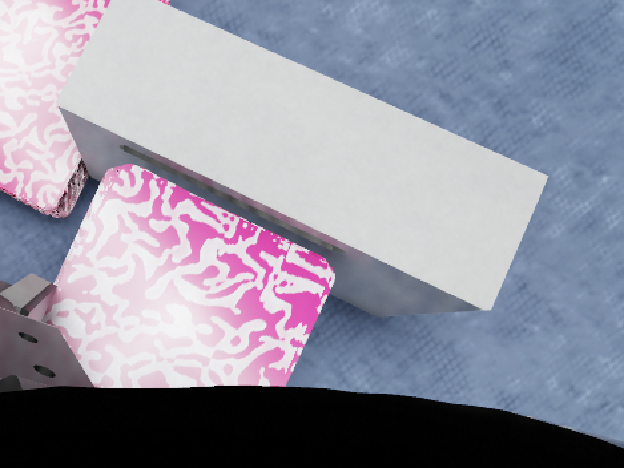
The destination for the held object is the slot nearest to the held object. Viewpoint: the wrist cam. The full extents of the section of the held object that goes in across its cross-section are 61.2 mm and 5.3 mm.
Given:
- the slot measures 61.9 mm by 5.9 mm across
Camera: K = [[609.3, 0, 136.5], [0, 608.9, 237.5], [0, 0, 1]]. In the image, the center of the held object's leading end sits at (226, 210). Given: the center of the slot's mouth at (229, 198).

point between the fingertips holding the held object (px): (147, 380)
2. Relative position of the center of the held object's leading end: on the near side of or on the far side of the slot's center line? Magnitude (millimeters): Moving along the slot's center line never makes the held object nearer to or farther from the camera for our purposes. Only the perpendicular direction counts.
0.5 mm to the far side
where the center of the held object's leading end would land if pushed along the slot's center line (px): (231, 199)
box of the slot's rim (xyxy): [118, 145, 349, 254]
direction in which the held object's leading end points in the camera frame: [0.43, -0.89, 0.13]
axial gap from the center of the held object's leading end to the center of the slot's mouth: 2.9 mm
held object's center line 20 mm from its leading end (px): (192, 284)
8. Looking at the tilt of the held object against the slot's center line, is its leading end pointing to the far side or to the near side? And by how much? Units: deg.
1° to the far side
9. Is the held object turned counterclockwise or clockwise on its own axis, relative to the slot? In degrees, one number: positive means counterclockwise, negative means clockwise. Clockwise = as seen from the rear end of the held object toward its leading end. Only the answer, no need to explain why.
-7
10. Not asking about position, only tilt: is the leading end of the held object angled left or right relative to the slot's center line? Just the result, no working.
left
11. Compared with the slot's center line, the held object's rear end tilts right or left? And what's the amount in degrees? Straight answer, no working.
2° right
